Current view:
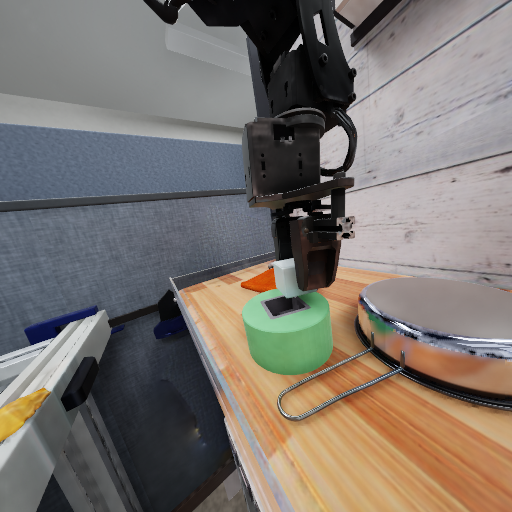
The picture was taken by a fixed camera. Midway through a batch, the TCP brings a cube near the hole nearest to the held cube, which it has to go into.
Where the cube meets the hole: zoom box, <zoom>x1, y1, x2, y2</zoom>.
<zoom>210, 210, 350, 350</zoom>
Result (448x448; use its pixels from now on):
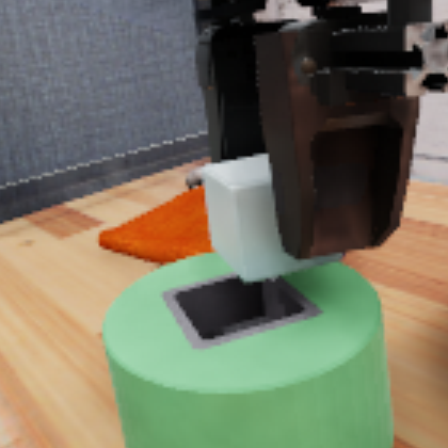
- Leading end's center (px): x=273, y=255
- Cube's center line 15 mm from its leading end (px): x=266, y=198
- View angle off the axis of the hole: 62°
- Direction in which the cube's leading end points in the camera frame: [0.16, 0.97, 0.19]
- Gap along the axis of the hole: 10.6 mm
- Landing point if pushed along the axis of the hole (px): x=278, y=293
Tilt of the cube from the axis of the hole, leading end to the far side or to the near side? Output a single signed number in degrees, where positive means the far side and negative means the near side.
0
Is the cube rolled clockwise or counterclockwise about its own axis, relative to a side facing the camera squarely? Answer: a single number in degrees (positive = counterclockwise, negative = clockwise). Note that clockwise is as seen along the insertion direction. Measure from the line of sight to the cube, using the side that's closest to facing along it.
22
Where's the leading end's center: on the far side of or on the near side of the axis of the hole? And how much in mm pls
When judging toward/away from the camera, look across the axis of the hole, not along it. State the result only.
Far side, 2.1 mm
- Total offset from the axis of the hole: 11.3 mm
